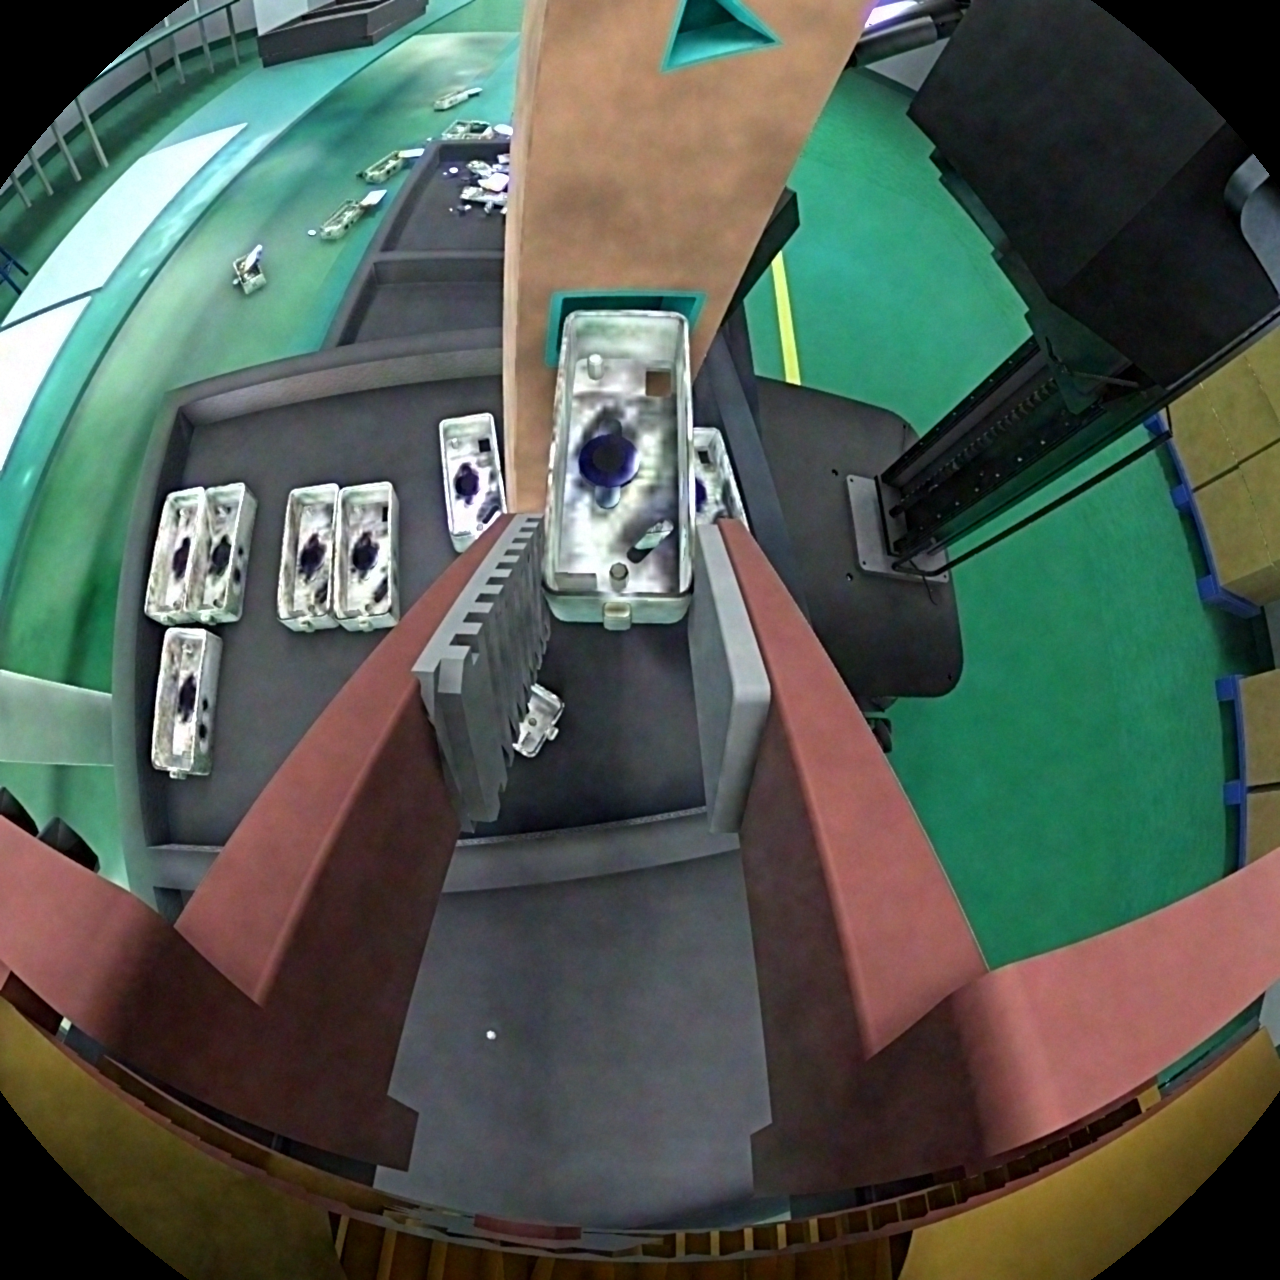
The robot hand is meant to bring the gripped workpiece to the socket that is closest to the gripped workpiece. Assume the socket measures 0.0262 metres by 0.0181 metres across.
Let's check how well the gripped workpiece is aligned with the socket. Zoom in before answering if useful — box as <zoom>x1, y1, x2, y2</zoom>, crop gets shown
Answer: <zoom>430, 280, 930, 780</zoom>
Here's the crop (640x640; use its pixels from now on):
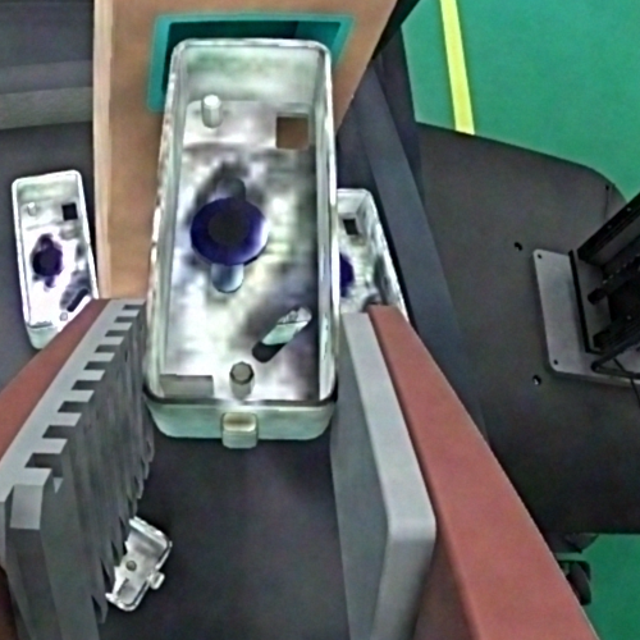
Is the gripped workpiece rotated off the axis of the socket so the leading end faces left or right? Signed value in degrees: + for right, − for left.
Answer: 14
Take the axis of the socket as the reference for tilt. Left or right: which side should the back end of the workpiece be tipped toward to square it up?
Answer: Right
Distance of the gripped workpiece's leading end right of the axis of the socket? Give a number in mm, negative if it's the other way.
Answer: 1
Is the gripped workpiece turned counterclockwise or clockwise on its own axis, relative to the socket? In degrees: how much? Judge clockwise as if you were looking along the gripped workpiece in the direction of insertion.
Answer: Counterclockwise, 10°
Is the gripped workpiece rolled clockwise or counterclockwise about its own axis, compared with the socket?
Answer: Counterclockwise
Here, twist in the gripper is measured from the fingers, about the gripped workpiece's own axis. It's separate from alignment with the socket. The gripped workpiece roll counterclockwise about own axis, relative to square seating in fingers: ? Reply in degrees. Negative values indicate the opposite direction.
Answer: -1
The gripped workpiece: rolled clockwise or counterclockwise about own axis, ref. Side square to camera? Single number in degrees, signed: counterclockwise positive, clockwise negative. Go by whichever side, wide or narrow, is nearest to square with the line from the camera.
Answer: 1
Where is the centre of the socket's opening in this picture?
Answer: [247, 62]
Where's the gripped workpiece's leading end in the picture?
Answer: [252, 65]
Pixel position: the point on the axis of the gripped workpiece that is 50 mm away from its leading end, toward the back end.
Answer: [241, 365]
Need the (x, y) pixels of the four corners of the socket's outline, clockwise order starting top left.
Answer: [169, 22], [341, 22], [312, 98], [159, 105]
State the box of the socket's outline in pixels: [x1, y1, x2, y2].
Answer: [159, 22, 341, 105]
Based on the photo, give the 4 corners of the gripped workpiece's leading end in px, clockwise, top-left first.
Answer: [183, 33], [321, 35], [313, 97], [190, 94]
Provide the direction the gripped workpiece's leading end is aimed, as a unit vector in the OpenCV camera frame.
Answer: [0.01, -0.98, 0.21]
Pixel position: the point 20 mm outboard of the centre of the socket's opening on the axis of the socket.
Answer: [277, 157]
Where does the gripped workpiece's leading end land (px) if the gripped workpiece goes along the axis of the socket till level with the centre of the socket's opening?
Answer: [250, 59]
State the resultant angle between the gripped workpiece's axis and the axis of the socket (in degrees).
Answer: 14°
